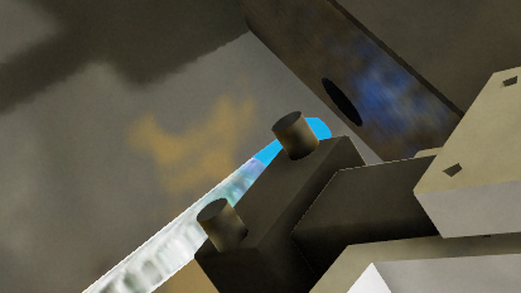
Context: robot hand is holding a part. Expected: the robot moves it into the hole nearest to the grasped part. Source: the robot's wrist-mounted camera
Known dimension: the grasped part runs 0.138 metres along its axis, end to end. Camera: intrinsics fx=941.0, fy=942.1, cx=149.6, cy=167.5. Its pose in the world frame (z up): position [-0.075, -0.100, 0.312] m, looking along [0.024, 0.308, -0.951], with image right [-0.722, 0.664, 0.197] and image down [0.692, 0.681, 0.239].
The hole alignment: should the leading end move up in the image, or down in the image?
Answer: up
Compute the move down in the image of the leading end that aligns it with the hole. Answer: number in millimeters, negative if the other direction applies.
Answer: -1.6
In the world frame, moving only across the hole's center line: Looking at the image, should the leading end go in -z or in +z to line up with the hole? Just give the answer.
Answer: -z
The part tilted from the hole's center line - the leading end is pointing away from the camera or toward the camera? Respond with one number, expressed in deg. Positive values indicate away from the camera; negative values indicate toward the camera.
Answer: 8
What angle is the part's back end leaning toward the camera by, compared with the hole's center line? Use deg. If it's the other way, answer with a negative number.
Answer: 8
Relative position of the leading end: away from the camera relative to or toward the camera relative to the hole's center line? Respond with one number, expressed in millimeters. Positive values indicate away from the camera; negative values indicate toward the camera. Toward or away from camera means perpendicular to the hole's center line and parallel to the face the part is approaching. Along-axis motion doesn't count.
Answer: -2.7
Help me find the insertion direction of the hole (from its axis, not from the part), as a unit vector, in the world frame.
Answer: [-1.00, 0.10, 0.00]
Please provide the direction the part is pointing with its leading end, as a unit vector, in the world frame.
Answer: [-0.98, 0.15, -0.13]
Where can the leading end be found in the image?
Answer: (322, 127)
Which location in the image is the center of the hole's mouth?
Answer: (341, 101)
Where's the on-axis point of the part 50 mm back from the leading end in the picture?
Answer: (125, 285)
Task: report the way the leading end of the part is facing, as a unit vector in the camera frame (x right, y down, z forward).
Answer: [0.78, -0.61, 0.14]
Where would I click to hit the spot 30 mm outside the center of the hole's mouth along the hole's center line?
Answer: (225, 194)
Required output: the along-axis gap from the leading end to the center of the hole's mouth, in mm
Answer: 6.7 mm
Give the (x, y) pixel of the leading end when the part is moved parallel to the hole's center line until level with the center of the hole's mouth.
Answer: (349, 106)
